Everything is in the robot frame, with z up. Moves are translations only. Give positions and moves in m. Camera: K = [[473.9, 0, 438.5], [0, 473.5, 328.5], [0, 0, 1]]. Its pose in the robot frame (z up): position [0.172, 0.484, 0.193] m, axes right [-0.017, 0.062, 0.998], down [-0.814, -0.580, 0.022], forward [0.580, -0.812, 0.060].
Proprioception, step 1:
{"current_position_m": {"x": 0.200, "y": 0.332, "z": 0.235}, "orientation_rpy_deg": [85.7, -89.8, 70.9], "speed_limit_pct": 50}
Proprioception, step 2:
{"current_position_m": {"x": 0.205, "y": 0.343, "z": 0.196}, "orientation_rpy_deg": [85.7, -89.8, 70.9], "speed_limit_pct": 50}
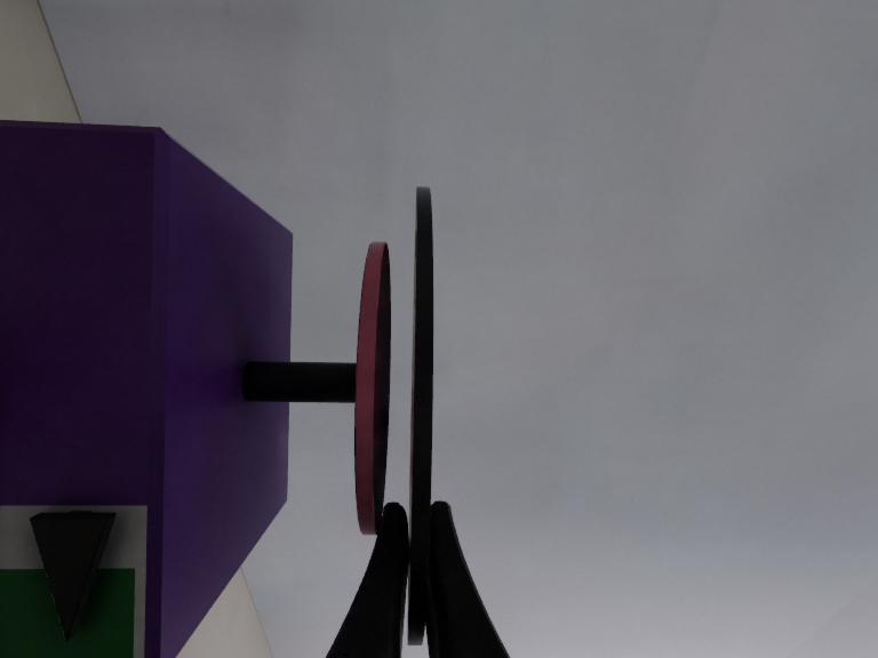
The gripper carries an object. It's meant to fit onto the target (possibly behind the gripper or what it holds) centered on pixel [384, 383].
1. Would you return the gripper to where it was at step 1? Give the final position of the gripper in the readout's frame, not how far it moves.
{"x": 0.200, "y": 0.332, "z": 0.235}

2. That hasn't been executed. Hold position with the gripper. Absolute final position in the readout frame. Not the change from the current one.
{"x": 0.205, "y": 0.343, "z": 0.196}

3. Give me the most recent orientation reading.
[85.7, -89.8, 70.9]
